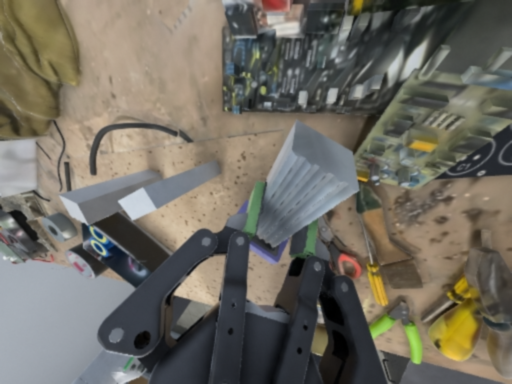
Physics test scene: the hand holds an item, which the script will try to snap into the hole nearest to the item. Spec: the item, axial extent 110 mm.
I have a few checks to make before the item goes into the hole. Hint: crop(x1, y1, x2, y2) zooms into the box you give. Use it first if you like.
crop(210, 130, 370, 290)
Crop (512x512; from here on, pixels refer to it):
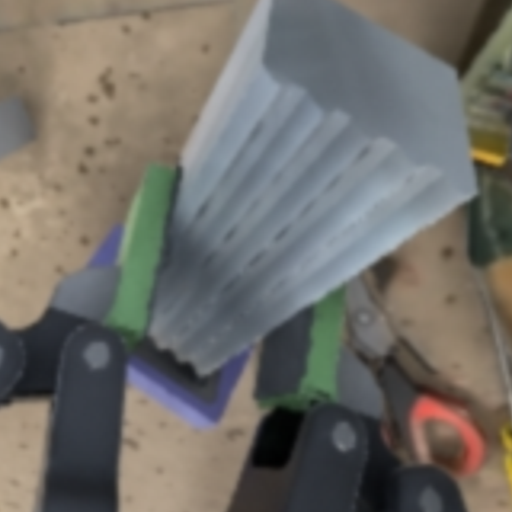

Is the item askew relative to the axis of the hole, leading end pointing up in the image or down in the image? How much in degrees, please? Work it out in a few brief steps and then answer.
Leading end at (168, 307)
50 mm back along its center line: (223, 240)
If it were straight, that would be at (219, 255)
The difference has a component of 15.7 px up in the image
At about 3.73 px/mm, that's 15.7 / 3.73 = 4.2 mm
Its tail end leans asin(4.2 / 50) = 5° that way, so its leading end points down in the image
So: 5 deg down

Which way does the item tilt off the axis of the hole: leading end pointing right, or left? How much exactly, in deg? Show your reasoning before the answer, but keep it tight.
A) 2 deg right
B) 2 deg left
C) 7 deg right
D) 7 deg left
Leading end at (168, 307)
50 mm back along its center line: (223, 240)
If it were straight, that would be at (219, 255)
The difference has a component of 5.4 px right
At about 3.78 px/mm, that's 5.4 / 3.78 = 1.4 mm
Its tail end leans asin(1.4 / 50) = 2° that way, so its leading end points left
So: B

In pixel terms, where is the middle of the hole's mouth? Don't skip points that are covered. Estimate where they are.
(171, 322)

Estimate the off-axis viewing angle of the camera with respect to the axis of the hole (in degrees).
20

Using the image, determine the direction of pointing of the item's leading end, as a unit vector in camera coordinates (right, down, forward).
[-0.25, 0.51, 0.82]

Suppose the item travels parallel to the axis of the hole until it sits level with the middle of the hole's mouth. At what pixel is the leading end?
(154, 320)
